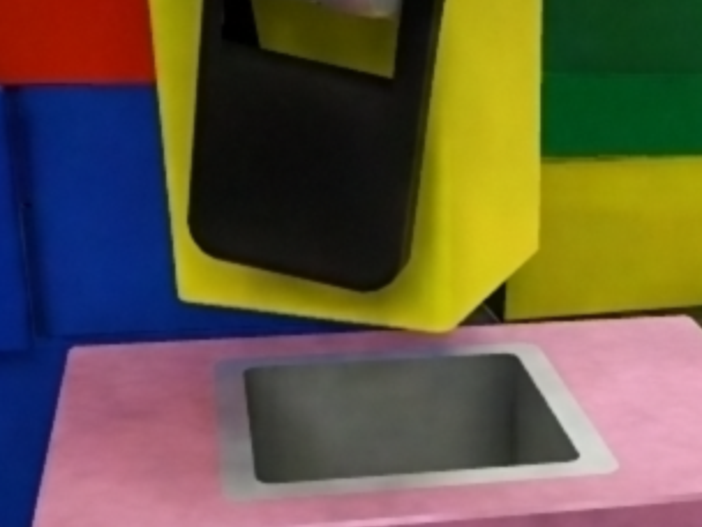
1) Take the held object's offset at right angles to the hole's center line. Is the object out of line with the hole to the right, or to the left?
left
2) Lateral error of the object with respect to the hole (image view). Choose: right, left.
Left
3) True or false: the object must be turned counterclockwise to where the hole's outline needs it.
True
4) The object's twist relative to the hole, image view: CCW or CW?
CW
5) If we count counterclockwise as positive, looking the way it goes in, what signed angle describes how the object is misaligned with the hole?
-31°
